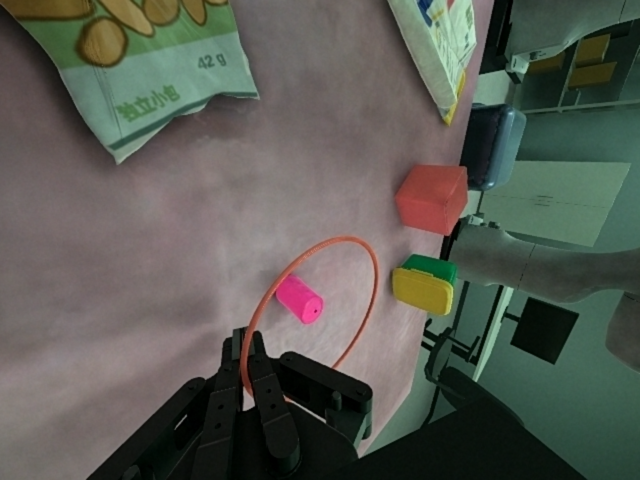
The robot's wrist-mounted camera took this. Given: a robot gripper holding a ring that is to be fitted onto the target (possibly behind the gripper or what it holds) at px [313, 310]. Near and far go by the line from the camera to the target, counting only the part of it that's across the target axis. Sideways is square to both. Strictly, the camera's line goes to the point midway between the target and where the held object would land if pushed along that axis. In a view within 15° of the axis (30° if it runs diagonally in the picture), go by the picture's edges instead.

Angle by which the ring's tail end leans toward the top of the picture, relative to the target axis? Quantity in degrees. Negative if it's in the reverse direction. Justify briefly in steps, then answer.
Leading end at (323, 319)
10 mm back along its center line: (332, 325)
If it were straight, that would be at (332, 325)
The difference has a component of 0.2 px toward the bottom of the picture
At about 1.3 px/mm, that's 0.2 / 1.3 = 0.2 mm
Its tail end leans asin(0.2 / 10) = 1° that way, so its leading end points toward the top of the picture
Final answer: -1
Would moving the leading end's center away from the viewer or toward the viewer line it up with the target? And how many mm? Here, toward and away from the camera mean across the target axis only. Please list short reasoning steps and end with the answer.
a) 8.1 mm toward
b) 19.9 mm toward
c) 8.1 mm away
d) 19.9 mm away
Leading end at (323, 319), target at (313, 310)
Gap along the axis ≈ 20.2 mm
Pushed straight on, it lands at (308, 307)
Its miss has a component of 5.6 px toward the viewer
Scale that way ≈ 0.69 px/mm
Offset = 5.6 / 0.69 = 8.1 mm
Final answer: c
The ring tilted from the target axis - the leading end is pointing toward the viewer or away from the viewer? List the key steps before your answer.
If it were straight, the ring would be seen about 56° from end-on
It's seen about 59° from end-on
Its tail end leans 59 - 56 = 3° away from the viewer, so its leading end points toward the viewer
Final answer: Toward
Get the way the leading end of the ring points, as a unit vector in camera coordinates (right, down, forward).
[-0.68, -0.31, 0.67]
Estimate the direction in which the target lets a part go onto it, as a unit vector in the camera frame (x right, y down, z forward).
[-0.67, -0.27, 0.70]
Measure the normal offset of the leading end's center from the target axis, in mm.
8.1
